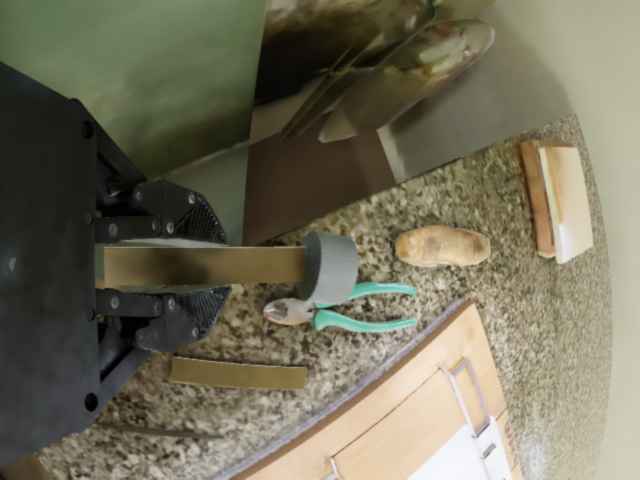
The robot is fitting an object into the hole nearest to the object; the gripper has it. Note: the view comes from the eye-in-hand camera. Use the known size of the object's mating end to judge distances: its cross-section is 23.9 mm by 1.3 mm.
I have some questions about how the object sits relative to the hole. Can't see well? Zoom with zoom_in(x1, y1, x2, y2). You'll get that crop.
zoom_in(140, 190, 330, 380)
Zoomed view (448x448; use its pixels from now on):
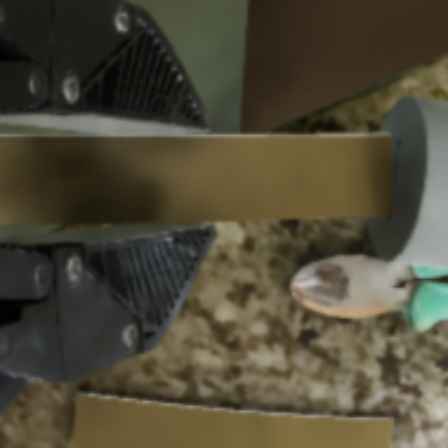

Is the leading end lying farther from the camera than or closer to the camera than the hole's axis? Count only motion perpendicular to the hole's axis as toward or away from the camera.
closer

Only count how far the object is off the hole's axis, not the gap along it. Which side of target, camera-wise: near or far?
Near.
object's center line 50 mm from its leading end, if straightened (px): [221, 149]
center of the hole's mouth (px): [394, 178]

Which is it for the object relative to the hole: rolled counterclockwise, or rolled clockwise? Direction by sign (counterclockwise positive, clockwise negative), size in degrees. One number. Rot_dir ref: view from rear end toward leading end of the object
0.0

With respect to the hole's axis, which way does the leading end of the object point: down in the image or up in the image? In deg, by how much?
up, 9.1°
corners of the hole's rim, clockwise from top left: [397, 139], [400, 138], [390, 218], [387, 218]
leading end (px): [391, 174]
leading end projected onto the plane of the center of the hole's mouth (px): [409, 176]
